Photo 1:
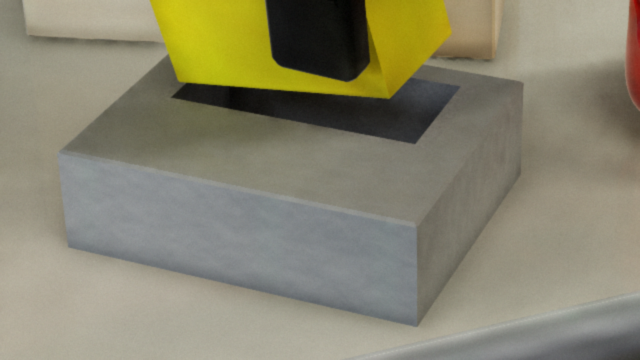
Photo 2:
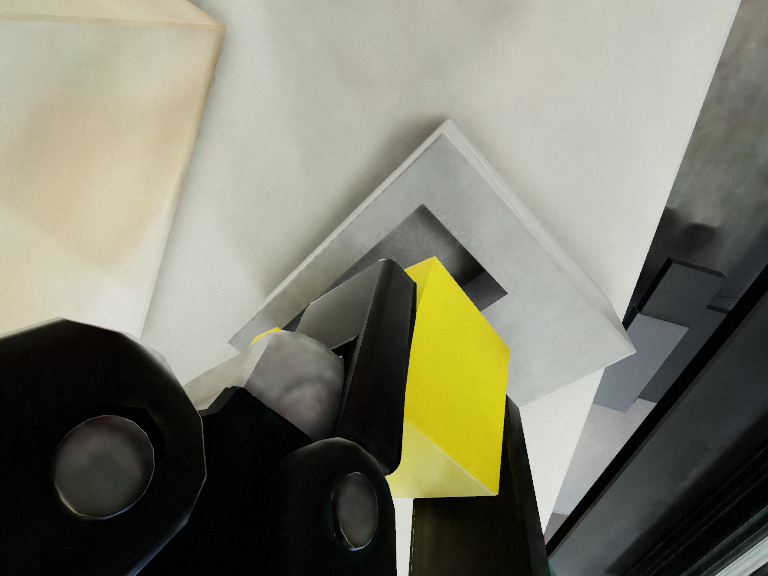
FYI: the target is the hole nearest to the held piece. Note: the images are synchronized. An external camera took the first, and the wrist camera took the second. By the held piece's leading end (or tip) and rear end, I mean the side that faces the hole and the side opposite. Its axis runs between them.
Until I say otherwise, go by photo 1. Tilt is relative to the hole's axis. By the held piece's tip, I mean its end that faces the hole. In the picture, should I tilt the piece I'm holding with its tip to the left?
Yes
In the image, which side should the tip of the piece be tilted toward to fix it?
Left
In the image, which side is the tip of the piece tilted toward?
Right
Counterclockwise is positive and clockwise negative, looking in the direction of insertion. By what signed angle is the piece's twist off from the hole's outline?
-9.3°
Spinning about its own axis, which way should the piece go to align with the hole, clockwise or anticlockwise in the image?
It should go anticlockwise.
